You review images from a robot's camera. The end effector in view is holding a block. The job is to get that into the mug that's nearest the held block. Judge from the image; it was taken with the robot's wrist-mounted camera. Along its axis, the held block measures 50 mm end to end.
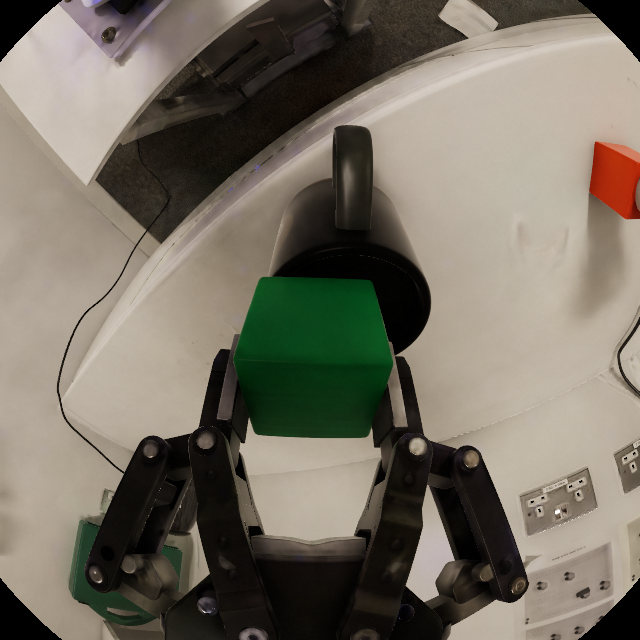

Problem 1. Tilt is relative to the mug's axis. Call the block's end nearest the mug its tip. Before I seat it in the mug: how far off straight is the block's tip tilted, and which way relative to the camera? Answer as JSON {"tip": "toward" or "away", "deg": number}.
{"tip": "away", "deg": 7}
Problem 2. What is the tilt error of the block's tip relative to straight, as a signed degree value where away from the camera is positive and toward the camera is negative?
+7°
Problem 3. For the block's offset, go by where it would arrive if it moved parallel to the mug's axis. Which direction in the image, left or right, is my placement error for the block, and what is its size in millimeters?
Left, 16 mm
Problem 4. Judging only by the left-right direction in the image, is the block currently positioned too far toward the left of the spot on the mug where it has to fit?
Yes
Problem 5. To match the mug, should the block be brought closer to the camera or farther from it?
Farther
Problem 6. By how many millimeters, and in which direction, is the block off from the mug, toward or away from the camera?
4 mm toward the camera
